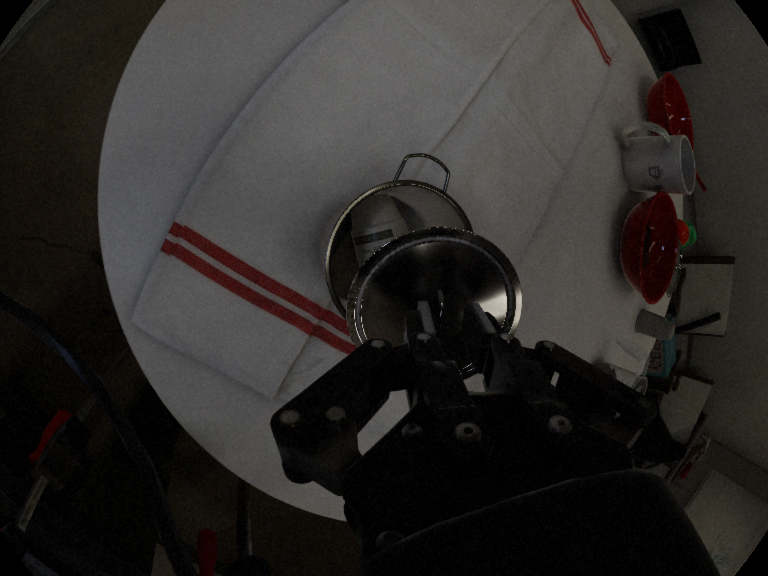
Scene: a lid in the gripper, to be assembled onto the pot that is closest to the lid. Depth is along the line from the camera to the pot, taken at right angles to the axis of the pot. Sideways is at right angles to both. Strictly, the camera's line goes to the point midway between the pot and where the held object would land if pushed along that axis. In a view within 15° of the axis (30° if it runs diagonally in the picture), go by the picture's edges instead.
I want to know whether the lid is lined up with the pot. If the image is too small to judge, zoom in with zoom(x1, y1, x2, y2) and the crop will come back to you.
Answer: zoom(180, 0, 610, 430)
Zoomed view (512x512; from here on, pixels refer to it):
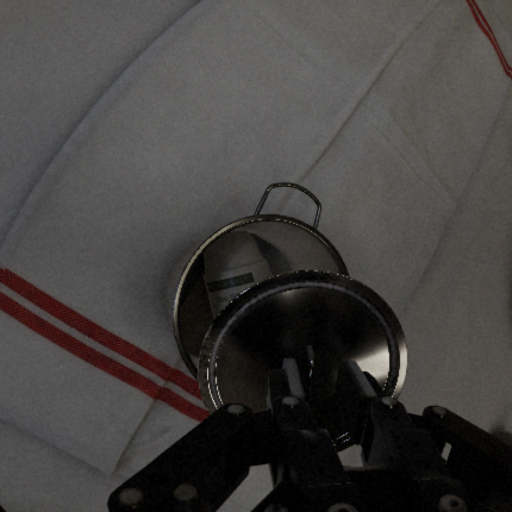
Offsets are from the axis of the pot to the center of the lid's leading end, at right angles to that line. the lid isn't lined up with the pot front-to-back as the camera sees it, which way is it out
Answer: back, away from the camera
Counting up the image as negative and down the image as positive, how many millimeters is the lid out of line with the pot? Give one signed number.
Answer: +18.2 mm
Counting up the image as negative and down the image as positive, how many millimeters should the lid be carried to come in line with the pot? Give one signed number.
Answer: -18.2 mm
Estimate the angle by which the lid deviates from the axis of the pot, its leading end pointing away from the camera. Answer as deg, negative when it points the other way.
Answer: 13
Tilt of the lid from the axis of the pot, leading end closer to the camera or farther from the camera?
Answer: farther
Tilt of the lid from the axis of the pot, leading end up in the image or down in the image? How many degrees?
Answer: up, 17 deg
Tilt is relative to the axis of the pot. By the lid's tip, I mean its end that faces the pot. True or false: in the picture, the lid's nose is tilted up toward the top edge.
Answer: True
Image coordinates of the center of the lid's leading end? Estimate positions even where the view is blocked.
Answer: (305, 374)
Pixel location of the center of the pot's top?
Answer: (272, 314)
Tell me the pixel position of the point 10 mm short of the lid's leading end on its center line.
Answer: (308, 384)
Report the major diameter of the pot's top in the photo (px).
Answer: 196 px
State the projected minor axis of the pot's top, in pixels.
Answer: 179 px
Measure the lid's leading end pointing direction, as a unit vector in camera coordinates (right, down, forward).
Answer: [0.02, -0.38, 0.92]
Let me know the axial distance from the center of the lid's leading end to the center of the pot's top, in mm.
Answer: 16.5 mm
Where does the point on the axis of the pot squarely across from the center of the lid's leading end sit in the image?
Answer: (287, 319)
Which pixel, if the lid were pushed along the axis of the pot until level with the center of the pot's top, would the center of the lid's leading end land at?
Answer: (290, 364)
